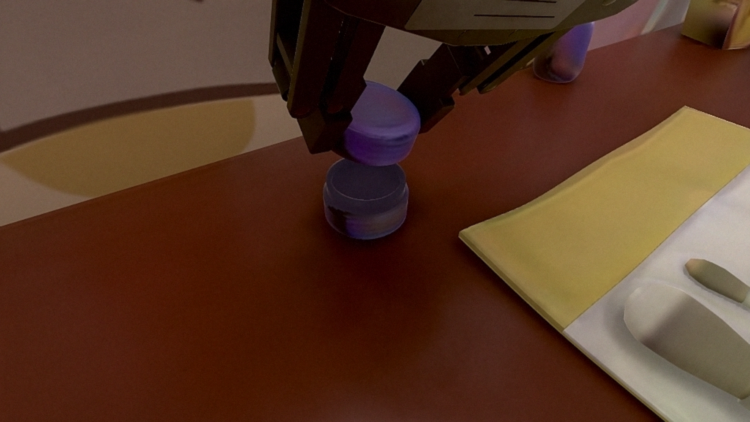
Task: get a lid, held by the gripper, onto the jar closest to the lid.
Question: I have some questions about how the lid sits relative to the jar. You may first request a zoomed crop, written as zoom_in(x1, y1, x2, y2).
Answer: zoom_in(300, 110, 450, 260)
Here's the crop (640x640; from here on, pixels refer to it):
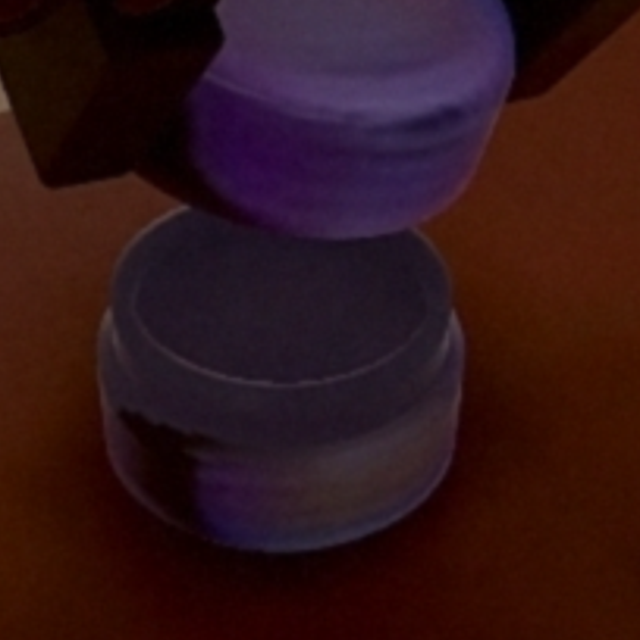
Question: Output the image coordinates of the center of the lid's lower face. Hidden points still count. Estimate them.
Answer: (277, 93)
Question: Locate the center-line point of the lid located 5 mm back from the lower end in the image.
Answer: (291, 43)
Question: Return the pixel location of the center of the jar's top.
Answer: (281, 283)
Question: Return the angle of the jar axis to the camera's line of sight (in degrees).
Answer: 53°
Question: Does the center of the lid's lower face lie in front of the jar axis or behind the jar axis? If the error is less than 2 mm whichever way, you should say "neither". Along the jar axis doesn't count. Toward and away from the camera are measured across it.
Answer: neither
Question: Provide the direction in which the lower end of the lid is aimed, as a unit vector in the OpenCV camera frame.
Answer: [-0.25, 0.65, 0.72]
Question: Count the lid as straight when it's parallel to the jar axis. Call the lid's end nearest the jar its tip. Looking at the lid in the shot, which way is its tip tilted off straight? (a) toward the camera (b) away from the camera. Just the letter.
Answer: b
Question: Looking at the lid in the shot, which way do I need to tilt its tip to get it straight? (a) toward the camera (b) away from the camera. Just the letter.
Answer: a
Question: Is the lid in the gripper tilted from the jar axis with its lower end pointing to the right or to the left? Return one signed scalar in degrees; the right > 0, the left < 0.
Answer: -13
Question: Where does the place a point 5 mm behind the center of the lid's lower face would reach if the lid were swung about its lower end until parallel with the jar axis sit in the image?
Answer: (277, 39)
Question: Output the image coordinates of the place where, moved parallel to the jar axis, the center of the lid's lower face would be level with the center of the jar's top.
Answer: (277, 283)
